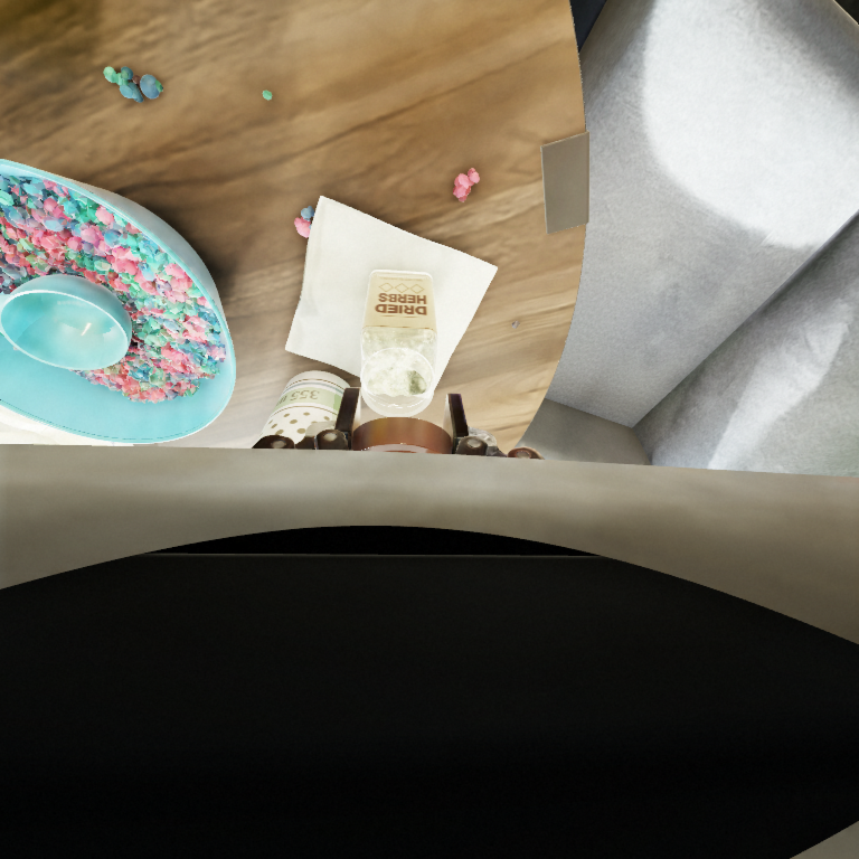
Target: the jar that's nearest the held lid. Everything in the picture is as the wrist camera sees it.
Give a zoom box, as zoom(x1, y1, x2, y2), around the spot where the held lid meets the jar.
zoom(280, 290, 530, 540)
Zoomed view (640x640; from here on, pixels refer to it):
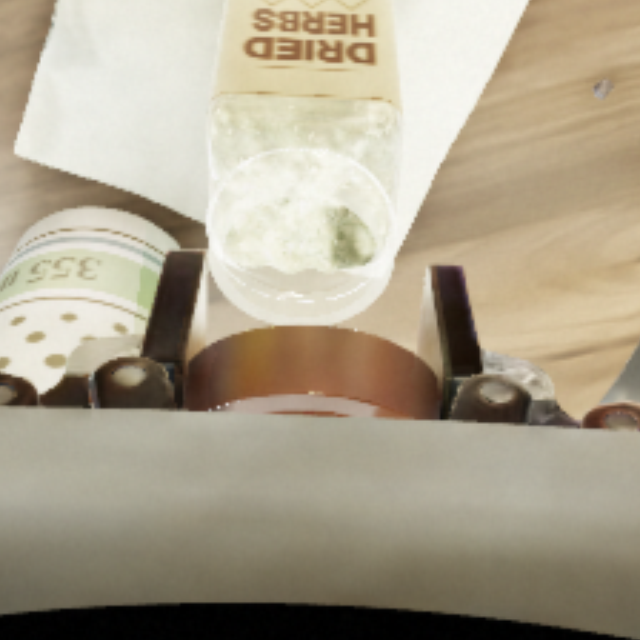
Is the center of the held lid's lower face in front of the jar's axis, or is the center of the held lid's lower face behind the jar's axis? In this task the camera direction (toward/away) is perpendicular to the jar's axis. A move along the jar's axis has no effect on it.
in front
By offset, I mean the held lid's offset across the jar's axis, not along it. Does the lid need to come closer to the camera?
No.
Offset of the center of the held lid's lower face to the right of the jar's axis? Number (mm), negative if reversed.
3
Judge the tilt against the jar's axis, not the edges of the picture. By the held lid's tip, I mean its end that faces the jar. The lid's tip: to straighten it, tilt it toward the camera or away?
Away, by 15°.
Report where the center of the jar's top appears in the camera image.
[301, 259]
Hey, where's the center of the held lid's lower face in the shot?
[311, 392]
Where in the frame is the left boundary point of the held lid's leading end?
[181, 386]
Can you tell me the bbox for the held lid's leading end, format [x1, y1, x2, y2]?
[181, 323, 440, 448]
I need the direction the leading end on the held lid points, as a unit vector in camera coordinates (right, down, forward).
[0.01, -0.86, 0.51]
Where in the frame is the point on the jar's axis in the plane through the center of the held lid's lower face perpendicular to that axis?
[296, 409]
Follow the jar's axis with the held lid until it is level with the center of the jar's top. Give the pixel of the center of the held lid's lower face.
[314, 243]
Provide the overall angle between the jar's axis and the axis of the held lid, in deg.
15
